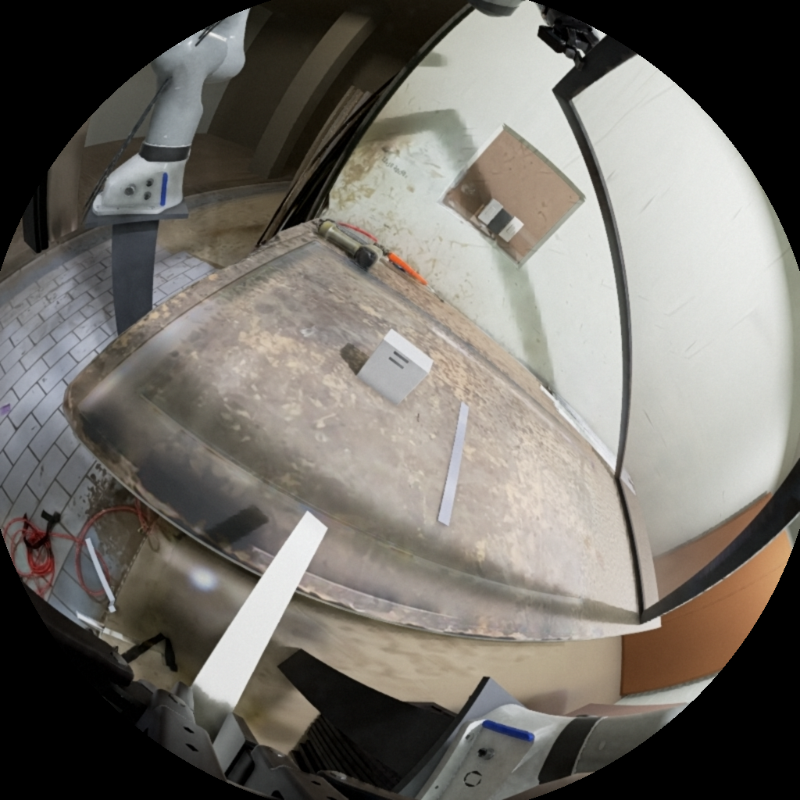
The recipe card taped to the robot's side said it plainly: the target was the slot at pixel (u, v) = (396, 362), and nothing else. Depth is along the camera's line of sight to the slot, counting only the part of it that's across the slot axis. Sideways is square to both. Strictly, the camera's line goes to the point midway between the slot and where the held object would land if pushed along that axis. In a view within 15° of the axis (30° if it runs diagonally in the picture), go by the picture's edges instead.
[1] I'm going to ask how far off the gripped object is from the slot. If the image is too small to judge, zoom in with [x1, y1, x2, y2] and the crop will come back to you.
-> [150, 290, 520, 660]
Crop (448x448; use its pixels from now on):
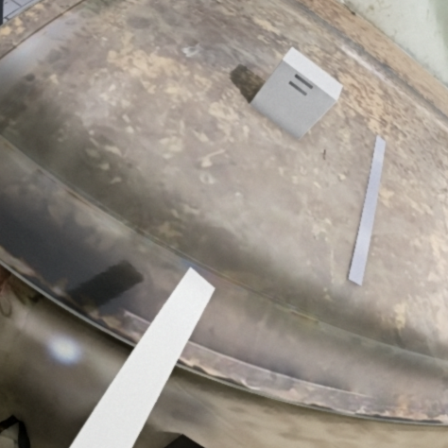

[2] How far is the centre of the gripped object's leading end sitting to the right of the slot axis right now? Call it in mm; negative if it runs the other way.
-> 5.7

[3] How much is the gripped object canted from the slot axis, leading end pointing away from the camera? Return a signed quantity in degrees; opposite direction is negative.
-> 30

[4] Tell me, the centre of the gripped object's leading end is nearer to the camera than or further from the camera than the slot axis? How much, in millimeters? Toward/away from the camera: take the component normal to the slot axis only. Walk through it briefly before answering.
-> Leading end at [202, 278], slot at [297, 88]
Gap along the axis ≈ 250.1 mm
Pushed straight in, it lands at [306, 82]
Its miss has a component of 9.6 px nearer to the camera
Scale that way ≈ 0.73 px/mm
Offset = 9.6 / 0.73 = 13.2 mm
=> 13.2 mm nearer

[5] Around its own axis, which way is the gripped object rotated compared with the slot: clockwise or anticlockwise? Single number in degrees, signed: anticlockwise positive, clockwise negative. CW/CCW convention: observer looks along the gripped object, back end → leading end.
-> -5

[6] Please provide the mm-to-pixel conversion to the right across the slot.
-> 0.9

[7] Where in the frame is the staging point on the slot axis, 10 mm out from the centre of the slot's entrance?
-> [295, 92]

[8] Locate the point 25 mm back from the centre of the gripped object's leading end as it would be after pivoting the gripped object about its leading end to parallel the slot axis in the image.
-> [185, 310]

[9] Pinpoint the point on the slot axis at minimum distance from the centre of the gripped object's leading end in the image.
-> [191, 279]
